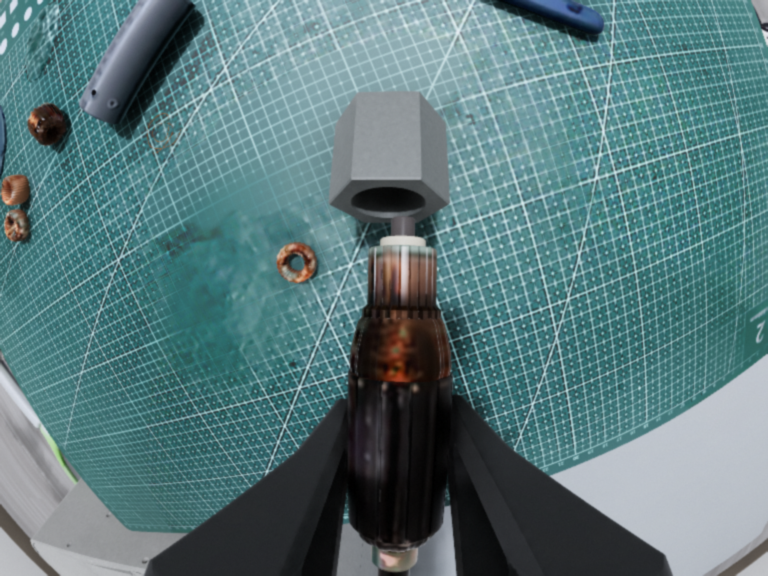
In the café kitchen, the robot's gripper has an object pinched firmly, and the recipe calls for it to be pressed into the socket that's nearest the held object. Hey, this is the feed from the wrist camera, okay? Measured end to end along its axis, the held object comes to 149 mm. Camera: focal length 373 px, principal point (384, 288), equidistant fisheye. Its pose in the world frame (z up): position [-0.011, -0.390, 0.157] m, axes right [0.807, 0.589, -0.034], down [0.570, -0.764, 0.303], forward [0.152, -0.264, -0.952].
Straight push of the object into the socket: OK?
No. Swing the object's rear end 9° to the near side, pivoting on its leading end. Shift the object 4.1 mm left and 4.3 mm to the near side. Then guide it straight in.
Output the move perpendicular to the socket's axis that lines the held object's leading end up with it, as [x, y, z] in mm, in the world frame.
[-4.5, -0.7, 3.7]
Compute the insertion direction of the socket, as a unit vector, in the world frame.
[-0.51, 0.71, -0.48]
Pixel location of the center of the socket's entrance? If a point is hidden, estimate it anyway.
(388, 203)
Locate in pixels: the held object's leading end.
(403, 218)
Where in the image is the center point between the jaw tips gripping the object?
(398, 412)
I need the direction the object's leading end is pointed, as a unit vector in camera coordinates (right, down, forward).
[0.02, -1.00, 0.03]
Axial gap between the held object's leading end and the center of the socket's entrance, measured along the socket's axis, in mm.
2.5 mm
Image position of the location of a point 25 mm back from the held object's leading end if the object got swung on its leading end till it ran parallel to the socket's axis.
(402, 305)
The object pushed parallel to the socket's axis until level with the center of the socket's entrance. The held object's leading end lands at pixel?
(403, 210)
